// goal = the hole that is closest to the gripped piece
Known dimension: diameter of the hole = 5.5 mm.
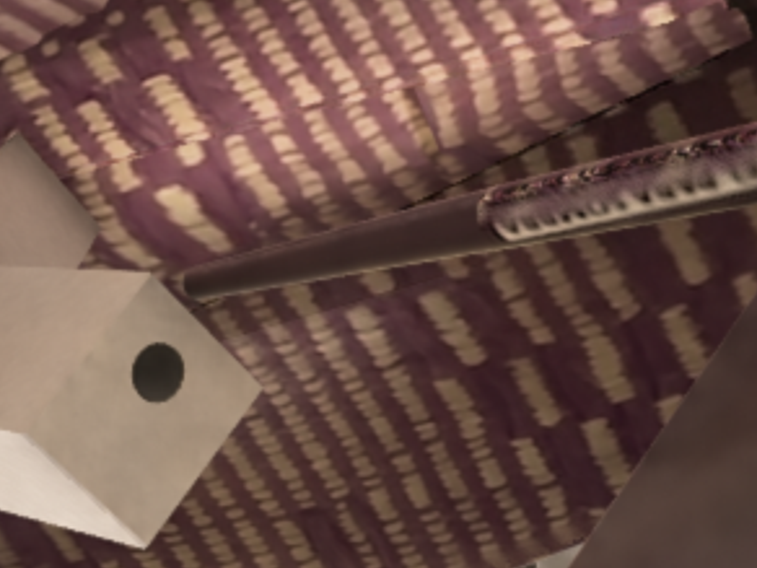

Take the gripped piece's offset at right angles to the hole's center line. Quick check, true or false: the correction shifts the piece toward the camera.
True
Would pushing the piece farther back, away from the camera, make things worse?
Yes
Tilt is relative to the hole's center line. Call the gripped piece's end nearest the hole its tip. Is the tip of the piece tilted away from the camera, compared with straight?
Yes
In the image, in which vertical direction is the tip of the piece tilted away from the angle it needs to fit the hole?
Down
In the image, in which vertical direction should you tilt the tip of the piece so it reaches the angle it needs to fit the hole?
Up
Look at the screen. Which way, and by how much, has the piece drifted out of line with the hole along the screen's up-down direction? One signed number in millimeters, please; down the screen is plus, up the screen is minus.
-9 mm
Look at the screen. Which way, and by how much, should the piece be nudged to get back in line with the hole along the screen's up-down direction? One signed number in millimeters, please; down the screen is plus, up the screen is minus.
+9 mm
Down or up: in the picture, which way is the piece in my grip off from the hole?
up
